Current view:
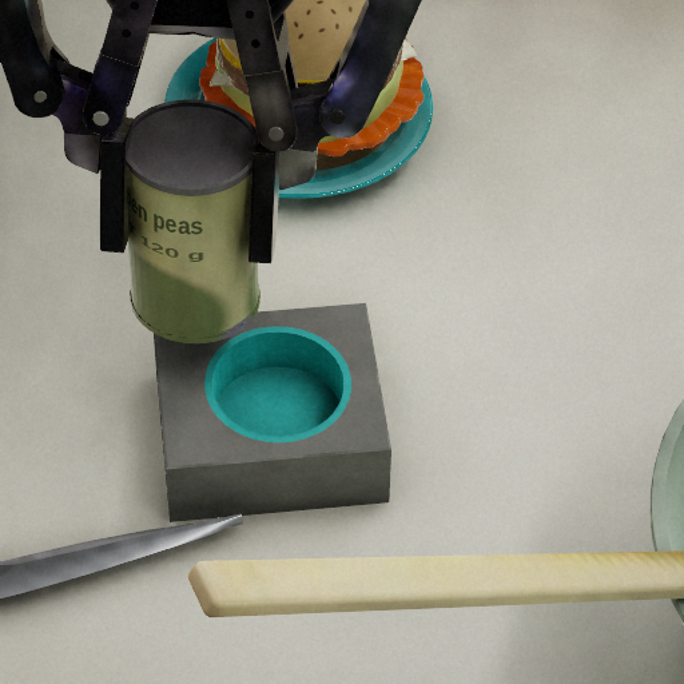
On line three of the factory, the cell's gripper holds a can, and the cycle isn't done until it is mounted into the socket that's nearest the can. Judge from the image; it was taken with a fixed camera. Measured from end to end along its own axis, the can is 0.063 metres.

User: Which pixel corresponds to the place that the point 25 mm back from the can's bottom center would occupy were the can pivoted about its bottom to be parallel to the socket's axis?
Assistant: (192, 243)

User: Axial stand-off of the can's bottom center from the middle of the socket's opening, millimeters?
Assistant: 20 mm

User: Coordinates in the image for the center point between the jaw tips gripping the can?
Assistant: (188, 250)

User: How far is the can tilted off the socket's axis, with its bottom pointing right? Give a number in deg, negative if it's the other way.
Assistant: -2

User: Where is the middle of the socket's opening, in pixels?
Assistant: (277, 383)

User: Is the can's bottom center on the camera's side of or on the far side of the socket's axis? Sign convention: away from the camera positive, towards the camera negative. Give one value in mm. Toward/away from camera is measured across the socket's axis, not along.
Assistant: 21

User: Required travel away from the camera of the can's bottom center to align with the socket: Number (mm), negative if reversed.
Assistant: -21

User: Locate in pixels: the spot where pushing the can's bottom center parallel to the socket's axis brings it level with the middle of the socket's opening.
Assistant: (197, 338)

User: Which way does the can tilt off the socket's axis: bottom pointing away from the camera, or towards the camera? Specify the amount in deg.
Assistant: 5° towards

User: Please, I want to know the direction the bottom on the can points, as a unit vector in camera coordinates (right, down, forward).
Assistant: [-0.03, 0.73, 0.68]

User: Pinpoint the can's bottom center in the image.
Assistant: (195, 297)
